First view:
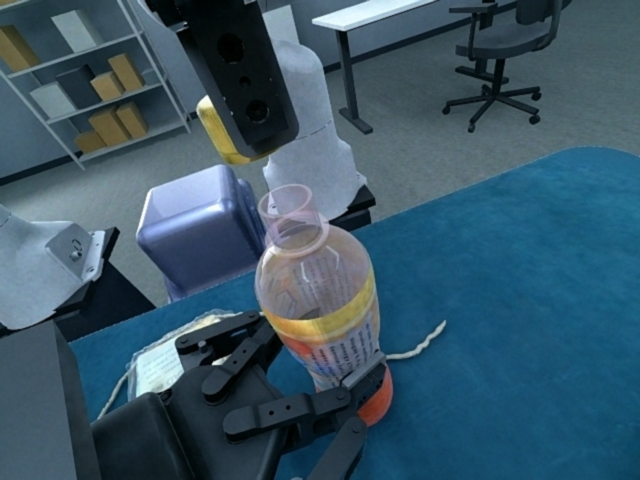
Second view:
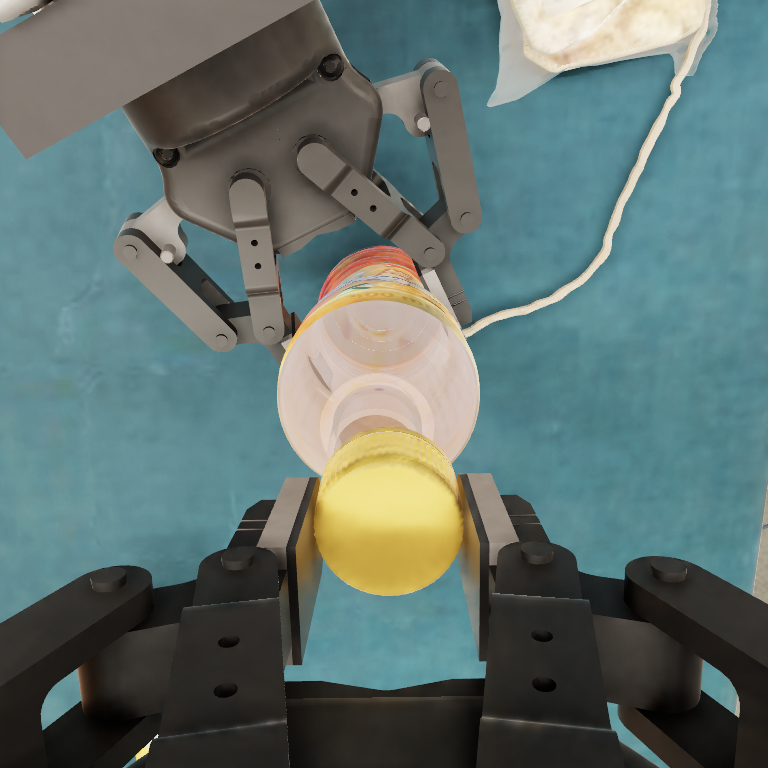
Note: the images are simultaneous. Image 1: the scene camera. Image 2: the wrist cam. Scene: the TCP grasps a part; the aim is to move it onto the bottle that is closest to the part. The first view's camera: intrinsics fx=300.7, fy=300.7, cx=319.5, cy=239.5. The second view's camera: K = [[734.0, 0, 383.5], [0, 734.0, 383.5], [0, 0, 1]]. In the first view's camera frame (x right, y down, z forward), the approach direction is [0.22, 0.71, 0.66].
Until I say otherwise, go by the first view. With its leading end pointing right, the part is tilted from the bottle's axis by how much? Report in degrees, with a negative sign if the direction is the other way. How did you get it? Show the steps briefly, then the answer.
Leading end at (258, 142)
10 mm back along its center line: (246, 118)
If it were straight, that would be at (248, 117)
The difference has a component of 1.9 px left
At about 2.69 px/mm, that's 1.9 / 2.69 = 0.7 mm
Its tail end leans asin(0.7 / 10) = 4° that way, so its leading end points right
So: +4

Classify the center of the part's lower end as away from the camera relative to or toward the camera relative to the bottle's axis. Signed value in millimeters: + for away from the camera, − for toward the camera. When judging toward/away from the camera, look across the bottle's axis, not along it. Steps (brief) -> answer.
The first view: leading end at (258, 142), bottle at (284, 199)
The second view: leading end at (388, 492), bottle at (376, 455)
Let g be the gap along the axis, d the offset away from the first view's camera, and s the offset to the right in the first view
s ≈ -1.7 mm
In the first view it looks 24.5 mm out along the axis: 0.85 g + 0.53 d = 24.5
In the second view it looks 3.4 mm across the axis (right is positive): 1.0 d + 0.08 s = 3.4
Solving: g = 26.6 mm, d = 3.5 mm
So: +3.5

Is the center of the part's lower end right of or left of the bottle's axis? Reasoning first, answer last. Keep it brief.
Leading end at (258, 142), bottle at (284, 199)
Gap along the axis ≈ 26.7 mm
Pushed straight on, it lands at (279, 197)
Its miss has a component of 3.8 px left
Scale that way ≈ 2.23 px/mm
Offset = 3.8 / 2.23 = 1.7 mm
So: left
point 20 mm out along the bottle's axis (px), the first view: (269, 159)
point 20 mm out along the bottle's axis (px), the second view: (373, 487)
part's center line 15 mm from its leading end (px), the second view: (389, 519)
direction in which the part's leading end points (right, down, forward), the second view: [0.00, -0.21, 0.98]
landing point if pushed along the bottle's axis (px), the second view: (389, 448)

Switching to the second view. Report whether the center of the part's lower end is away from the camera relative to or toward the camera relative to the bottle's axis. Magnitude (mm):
toward, 1.9 mm

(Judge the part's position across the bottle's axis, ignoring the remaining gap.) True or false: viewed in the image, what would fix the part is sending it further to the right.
False

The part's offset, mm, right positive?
3.4 mm
